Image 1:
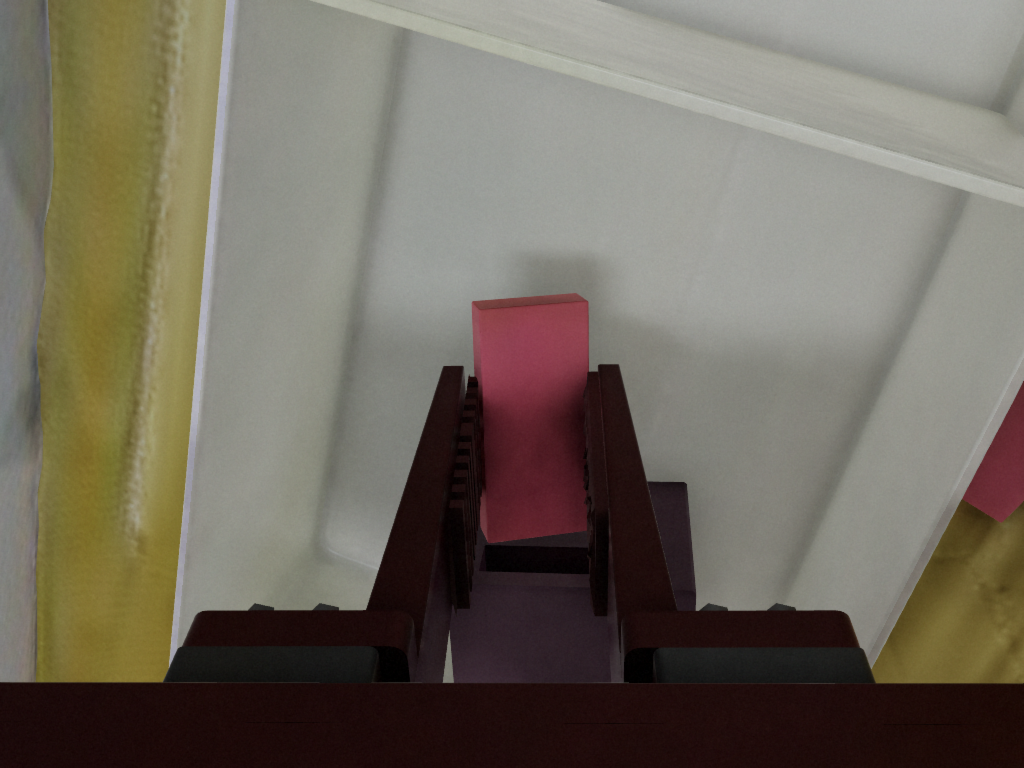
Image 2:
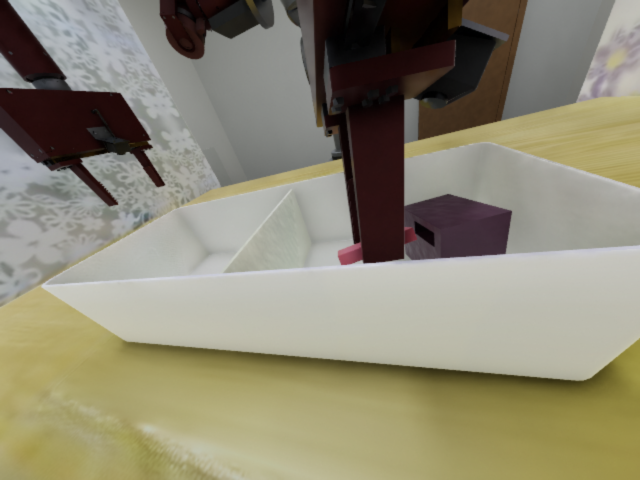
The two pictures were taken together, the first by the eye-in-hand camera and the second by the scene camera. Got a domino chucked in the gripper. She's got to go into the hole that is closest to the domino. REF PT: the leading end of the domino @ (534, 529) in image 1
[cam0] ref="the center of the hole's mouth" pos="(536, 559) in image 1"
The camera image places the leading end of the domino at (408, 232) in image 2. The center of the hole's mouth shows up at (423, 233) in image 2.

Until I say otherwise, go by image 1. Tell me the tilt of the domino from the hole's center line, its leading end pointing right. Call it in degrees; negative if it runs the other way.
-1

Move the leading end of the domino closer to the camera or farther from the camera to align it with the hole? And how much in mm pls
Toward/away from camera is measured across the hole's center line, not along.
farther, 3.0 mm

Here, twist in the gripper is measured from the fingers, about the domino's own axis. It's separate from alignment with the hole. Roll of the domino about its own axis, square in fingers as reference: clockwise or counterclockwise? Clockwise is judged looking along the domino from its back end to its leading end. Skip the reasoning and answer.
counterclockwise

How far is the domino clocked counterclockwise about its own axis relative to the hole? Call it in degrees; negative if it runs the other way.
+20

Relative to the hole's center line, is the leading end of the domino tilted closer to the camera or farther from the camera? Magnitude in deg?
closer, 7°

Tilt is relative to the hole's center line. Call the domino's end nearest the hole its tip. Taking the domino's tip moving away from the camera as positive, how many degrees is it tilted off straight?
-7°
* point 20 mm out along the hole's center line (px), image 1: (532, 471)
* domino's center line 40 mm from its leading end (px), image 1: (530, 328)
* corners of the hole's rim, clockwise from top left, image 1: (484, 544), (592, 547), (590, 574), (478, 571)
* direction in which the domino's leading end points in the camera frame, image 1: [0.03, 0.95, 0.30]
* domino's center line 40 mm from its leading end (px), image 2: (347, 255)
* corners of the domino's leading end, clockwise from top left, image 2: (401, 226), (413, 227), (417, 239), (404, 236)
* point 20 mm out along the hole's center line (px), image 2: (391, 241)
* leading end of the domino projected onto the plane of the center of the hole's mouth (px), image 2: (423, 228)
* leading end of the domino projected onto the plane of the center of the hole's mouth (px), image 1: (536, 567)

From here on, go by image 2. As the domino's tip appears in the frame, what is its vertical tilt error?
Tip tilted up

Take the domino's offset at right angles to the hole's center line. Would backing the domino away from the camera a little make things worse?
No

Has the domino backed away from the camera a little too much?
No
